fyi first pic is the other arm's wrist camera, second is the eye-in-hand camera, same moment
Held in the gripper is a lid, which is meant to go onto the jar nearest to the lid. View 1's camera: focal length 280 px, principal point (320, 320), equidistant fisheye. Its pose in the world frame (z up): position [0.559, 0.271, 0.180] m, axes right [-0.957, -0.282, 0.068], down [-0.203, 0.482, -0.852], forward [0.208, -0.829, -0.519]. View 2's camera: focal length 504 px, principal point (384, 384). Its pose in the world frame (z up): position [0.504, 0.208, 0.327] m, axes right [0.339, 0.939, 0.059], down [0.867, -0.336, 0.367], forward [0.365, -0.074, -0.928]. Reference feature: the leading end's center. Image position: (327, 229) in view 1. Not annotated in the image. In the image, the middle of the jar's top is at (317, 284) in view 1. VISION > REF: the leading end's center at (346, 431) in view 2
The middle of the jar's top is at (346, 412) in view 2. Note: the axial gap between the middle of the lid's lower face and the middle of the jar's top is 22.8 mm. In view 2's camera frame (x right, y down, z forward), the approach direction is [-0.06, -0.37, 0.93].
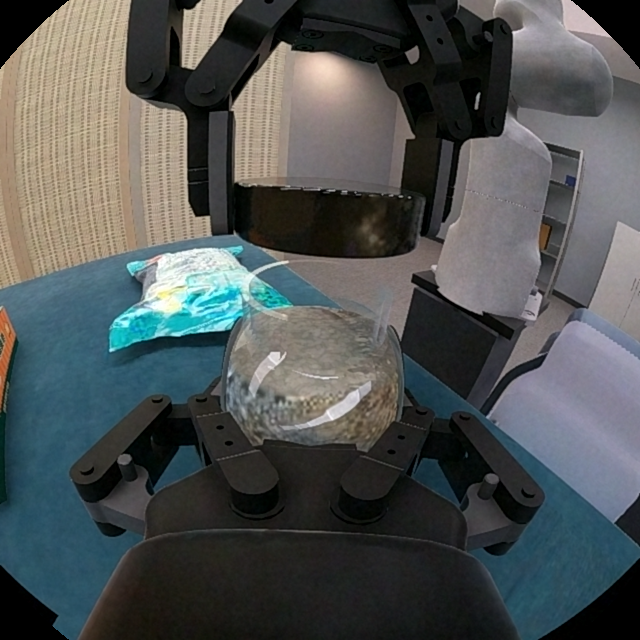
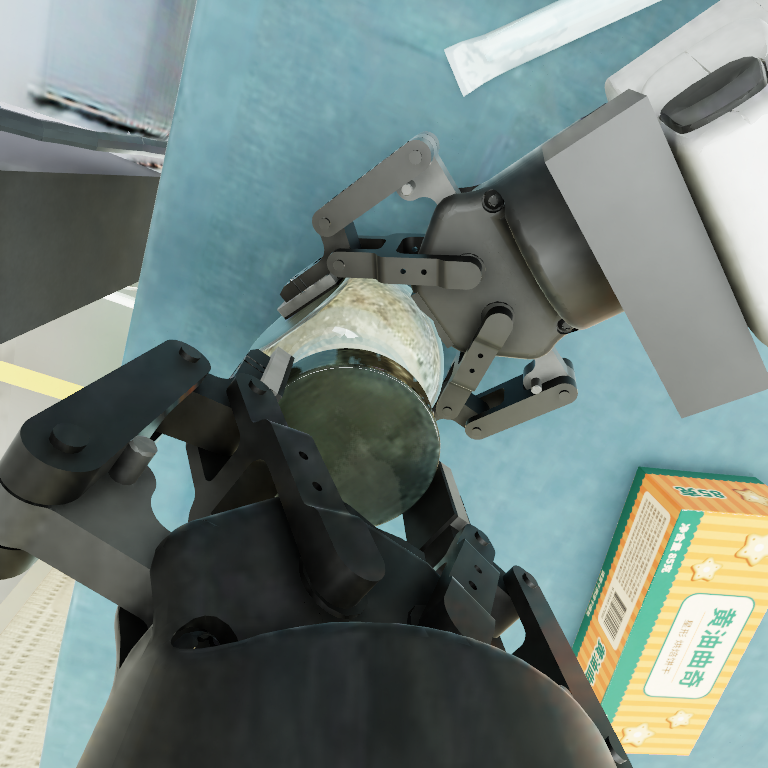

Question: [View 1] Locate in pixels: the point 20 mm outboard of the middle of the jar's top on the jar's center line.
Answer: (321, 235)

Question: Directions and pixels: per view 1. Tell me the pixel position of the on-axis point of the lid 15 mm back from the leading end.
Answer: (330, 188)

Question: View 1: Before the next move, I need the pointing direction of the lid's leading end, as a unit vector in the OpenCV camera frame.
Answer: [-0.06, 0.85, 0.52]

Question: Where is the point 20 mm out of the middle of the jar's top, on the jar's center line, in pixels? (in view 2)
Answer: (346, 434)

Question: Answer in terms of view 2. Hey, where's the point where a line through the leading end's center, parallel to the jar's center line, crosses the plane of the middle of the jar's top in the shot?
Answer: (347, 406)

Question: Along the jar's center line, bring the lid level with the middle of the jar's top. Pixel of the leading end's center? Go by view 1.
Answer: (322, 286)

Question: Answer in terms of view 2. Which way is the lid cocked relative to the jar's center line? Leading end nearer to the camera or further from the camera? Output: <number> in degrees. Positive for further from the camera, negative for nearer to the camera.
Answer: 0

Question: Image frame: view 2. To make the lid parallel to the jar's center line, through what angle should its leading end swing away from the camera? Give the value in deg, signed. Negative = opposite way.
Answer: 0

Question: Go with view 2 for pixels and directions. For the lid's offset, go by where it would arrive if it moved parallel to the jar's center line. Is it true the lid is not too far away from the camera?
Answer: Yes

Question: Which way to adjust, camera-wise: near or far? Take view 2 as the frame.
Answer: Far.
